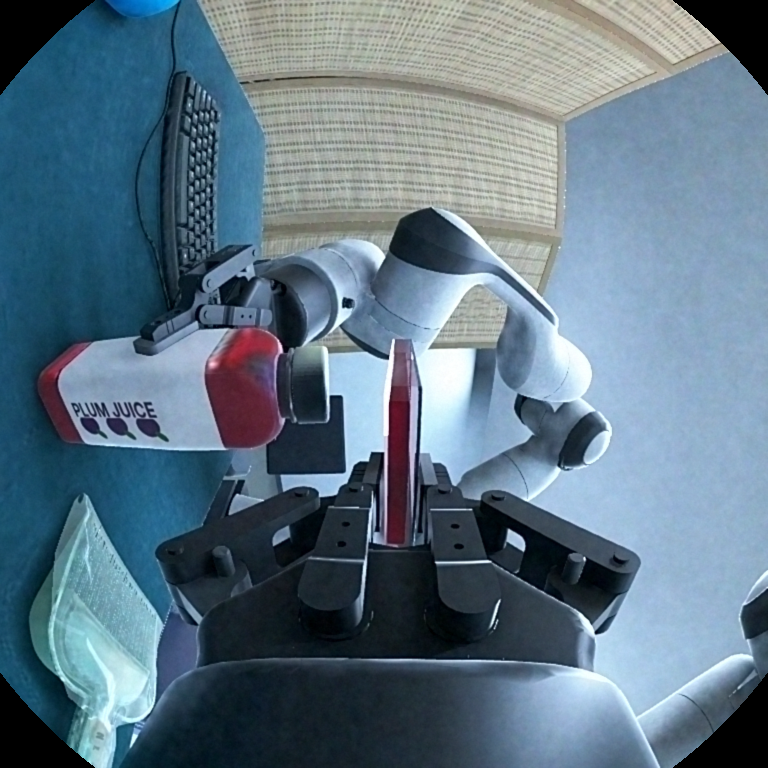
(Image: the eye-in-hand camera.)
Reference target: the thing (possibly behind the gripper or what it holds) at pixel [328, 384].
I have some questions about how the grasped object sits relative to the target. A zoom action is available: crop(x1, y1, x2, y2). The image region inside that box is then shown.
crop(200, 290, 510, 600)
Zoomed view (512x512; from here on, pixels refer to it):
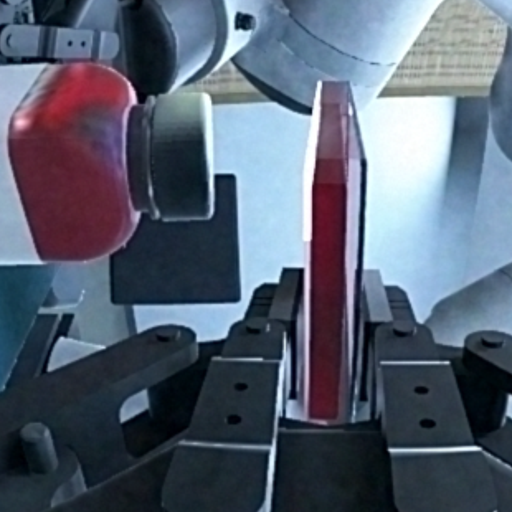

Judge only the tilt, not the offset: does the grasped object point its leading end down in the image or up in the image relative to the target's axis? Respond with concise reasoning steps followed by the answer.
Leading end at [313, 227]
10 mm back along its center line: [342, 228]
If it were straight, that would be at [341, 226]
The difference has a component of 1.5 px down in the image
At about 2.82 px/mm, that's 1.5 / 2.82 = 0.5 mm
Its rear end leans asin(0.5 / 10) = 3° that way, so its leading end points up in the image
Answer: up

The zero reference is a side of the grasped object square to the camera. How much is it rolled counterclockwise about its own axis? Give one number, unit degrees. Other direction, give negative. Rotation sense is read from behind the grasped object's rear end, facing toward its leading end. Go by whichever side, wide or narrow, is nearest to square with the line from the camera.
+23

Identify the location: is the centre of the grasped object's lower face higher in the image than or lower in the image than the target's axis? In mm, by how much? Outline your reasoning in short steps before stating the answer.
Leading end at [313, 227], target at [211, 156]
Gap along the axis ≈ 34.9 mm
Pushed straight on, it lands at [214, 231]
Its miss has a component of 75.5 px down in the image
Scale that way ≈ 2.92 px/mm
Offset = 75.5 / 2.92 = 25.9 mm
Answer: 25.9 mm lower

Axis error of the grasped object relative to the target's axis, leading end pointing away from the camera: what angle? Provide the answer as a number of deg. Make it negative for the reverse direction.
+11

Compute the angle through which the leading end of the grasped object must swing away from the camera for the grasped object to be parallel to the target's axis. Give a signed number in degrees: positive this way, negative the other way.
-11
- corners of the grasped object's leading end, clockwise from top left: [319, 80], [317, 257], [303, 450], [304, 160]
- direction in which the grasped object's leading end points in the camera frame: [-1.00, -0.02, 0.05]
